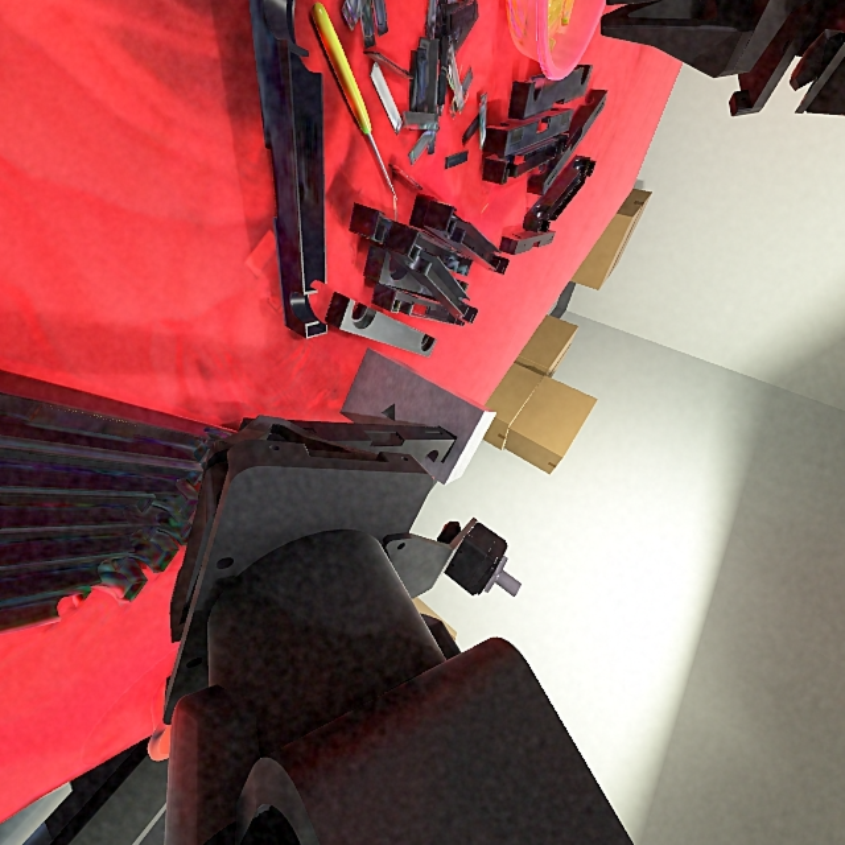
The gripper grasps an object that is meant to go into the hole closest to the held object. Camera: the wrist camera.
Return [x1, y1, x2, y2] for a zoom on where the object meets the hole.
[350, 370, 490, 510]
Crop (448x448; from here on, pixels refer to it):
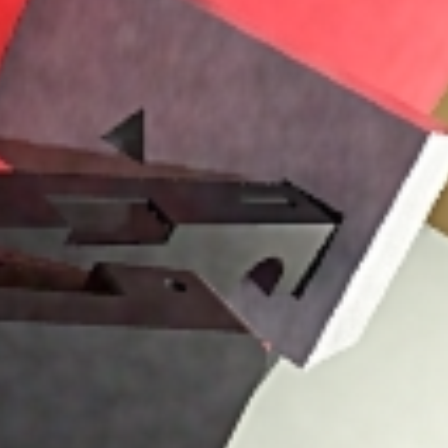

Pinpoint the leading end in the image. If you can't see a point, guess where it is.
(290, 239)

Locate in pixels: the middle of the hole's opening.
(291, 239)

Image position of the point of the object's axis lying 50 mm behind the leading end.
(193, 242)

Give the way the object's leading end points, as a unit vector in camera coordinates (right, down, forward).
[0.59, 0.04, 0.80]

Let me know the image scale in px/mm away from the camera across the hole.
2.8

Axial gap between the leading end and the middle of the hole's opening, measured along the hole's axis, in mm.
Unclear at this size: about 0 to 14 mm. A closer look would settle it.

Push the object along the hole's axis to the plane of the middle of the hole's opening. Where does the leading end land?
(296, 238)

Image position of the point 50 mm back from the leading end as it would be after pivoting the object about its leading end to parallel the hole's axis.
(222, 252)

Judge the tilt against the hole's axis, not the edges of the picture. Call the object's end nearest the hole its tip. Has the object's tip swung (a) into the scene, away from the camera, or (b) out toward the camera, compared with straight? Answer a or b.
b

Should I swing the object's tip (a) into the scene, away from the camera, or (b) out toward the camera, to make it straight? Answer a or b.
a

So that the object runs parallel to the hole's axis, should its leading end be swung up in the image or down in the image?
up

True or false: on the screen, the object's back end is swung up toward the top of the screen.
True

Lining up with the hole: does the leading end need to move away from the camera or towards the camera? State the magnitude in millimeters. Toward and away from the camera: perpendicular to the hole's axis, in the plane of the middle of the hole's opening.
away, 2 mm

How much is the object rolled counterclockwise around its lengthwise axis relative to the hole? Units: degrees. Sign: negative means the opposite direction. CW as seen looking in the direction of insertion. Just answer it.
-6.1
